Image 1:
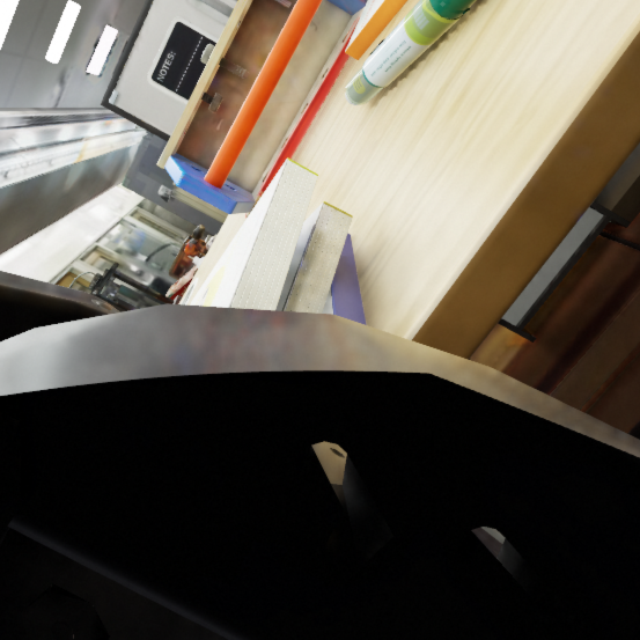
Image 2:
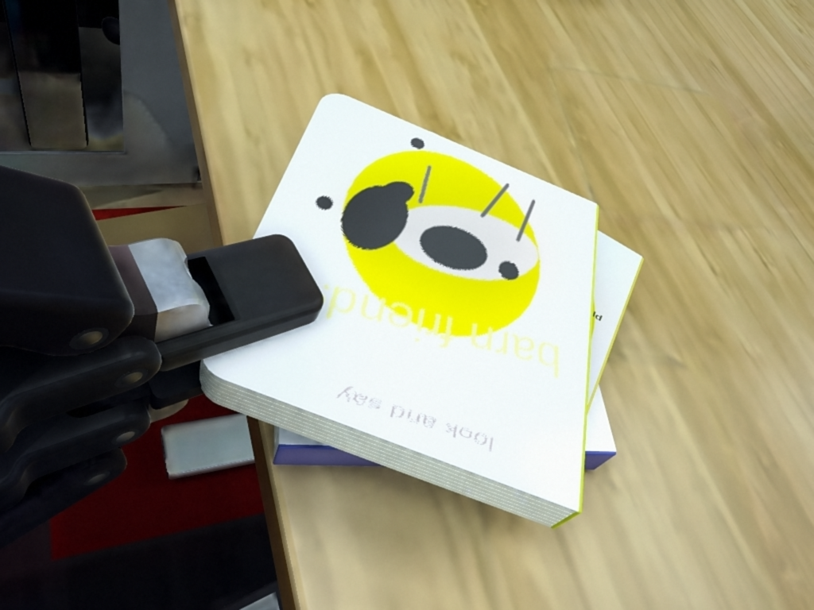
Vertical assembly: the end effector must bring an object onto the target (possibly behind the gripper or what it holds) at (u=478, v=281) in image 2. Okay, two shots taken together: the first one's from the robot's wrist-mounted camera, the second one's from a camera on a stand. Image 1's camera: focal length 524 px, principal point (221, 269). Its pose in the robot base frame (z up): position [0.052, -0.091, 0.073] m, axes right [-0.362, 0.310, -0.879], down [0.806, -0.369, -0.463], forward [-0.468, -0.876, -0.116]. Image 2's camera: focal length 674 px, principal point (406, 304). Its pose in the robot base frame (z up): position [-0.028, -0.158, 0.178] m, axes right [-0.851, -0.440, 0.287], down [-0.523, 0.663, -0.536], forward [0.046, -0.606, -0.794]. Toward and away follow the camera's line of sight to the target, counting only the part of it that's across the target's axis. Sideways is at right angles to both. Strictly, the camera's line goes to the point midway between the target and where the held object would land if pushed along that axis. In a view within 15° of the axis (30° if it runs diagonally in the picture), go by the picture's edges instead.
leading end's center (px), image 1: (231, 334)
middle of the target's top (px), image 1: (239, 334)
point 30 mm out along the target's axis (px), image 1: (177, 302)
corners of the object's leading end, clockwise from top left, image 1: (321, 176), (263, 374), (148, 482), (216, 313)
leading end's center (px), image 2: (419, 300)
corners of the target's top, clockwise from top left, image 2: (420, 122), (646, 257), (557, 502), (255, 314)
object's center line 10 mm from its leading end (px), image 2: (431, 279)
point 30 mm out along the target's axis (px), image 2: (520, 218)
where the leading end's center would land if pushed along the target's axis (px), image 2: (410, 316)
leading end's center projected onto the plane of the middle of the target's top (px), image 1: (251, 344)
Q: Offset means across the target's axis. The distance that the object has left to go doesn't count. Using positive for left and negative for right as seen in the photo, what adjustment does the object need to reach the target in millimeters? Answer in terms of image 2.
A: -11.5 mm
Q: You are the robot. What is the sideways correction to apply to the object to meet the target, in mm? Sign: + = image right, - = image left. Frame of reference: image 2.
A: +11.5 mm
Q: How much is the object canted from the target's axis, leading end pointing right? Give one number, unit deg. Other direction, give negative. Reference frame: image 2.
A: -1.2
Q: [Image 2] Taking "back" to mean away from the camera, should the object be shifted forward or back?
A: back
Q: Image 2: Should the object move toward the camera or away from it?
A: away
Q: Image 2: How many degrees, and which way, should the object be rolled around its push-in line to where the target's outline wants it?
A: 14.6° clockwise.
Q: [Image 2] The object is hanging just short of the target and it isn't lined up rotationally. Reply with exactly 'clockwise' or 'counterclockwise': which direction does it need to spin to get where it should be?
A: clockwise
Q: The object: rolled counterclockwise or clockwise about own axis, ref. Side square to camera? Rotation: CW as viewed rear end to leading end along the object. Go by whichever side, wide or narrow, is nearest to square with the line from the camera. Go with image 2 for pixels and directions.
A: counterclockwise
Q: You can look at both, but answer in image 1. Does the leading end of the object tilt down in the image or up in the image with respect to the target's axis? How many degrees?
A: down, 0.8°
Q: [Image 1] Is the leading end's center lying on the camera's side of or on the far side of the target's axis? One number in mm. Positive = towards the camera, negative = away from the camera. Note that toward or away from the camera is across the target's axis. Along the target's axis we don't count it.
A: 27.0
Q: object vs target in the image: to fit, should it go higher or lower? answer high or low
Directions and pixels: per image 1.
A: high
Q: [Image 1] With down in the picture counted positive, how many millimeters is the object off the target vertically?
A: 1.2 mm
